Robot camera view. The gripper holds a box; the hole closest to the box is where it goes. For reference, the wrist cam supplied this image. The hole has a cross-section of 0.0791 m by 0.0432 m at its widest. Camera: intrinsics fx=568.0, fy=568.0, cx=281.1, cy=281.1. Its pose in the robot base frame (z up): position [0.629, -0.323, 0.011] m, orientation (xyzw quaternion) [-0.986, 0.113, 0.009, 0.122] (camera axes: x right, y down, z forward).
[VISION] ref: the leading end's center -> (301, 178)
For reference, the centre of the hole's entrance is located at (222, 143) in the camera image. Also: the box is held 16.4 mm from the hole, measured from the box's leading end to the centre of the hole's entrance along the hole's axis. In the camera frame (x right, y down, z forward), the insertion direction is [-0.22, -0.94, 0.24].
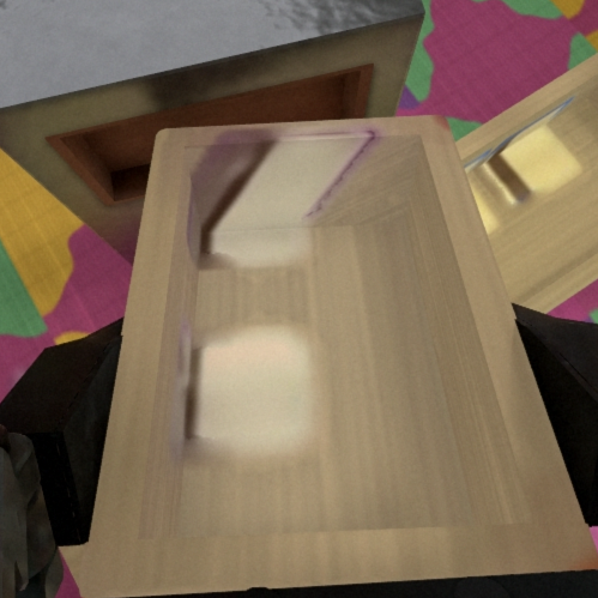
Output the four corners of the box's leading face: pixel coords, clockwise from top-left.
(158, 128), (444, 113), (421, 220), (184, 231)
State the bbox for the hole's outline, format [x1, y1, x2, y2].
[59, 69, 361, 201]
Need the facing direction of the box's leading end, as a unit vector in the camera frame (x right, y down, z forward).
[-0.03, -0.78, 0.62]
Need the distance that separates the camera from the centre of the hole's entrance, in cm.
17.2 cm
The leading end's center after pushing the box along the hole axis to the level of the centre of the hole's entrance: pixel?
(288, 127)
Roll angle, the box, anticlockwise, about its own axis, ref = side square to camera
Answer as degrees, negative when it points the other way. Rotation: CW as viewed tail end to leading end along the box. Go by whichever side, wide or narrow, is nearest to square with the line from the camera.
-3
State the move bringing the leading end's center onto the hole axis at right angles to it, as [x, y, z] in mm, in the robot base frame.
[-19.9, 0.0, -0.5]
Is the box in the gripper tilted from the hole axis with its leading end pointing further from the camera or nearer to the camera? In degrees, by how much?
25° further
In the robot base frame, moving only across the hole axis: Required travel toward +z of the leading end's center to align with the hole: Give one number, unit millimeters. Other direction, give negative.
-0.5
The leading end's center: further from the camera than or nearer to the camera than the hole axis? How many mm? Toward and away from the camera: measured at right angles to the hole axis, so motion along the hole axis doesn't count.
0.0 mm
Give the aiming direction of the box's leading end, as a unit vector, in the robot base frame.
[0.15, 0.90, -0.41]
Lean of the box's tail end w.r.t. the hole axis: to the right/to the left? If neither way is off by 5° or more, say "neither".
left
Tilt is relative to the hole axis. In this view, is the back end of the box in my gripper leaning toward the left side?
Yes
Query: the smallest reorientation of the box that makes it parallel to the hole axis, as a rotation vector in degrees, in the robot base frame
[25, 0, 9]
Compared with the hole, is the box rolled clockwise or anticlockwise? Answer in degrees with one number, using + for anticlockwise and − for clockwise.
-3
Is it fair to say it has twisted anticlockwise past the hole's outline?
No
